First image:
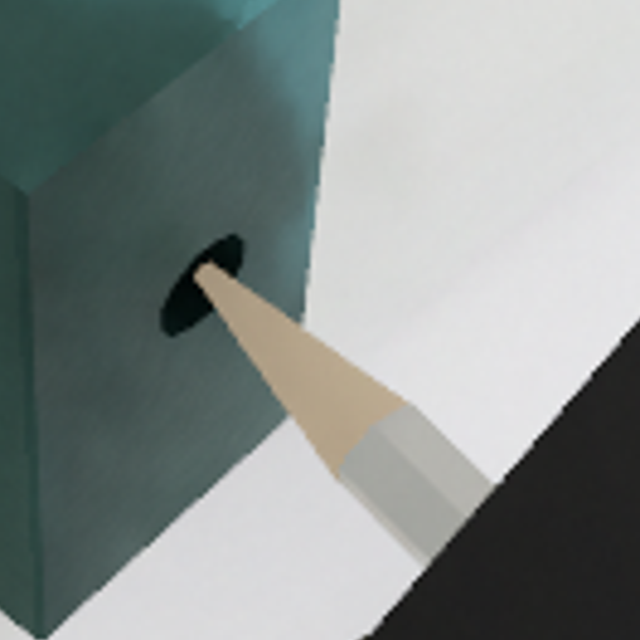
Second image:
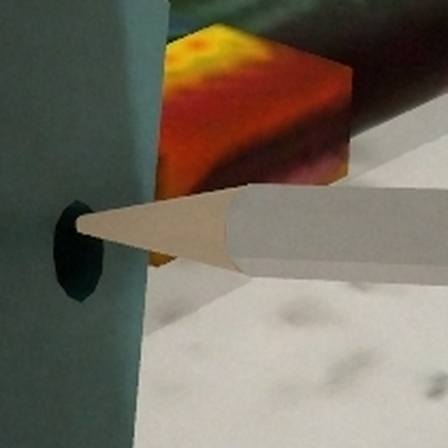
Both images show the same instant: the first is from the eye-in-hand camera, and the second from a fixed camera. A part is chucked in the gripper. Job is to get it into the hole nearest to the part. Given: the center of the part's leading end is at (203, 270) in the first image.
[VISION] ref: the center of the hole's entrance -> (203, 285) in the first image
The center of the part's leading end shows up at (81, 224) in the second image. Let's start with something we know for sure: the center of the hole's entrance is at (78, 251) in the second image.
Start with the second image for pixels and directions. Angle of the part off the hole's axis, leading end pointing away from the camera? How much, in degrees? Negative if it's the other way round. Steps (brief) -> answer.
Leading end at (81, 224)
20 mm back along its center line: (325, 233)
If it were straight, that would be at (342, 221)
The difference has a component of 15.4 px closer to the camera
At about 6.61 px/mm, that's 15.4 / 6.61 = 2.3 mm
Its tail end leans asin(2.3 / 20) = 7° that way, so its leading end points farther from the camera
So: 7
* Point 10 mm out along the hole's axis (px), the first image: (339, 390)
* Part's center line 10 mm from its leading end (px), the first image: (326, 393)
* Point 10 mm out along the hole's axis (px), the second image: (206, 250)
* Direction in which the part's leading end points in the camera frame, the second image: [-0.83, -0.08, 0.55]
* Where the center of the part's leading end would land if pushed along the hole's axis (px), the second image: (79, 224)
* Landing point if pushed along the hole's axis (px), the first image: (201, 268)
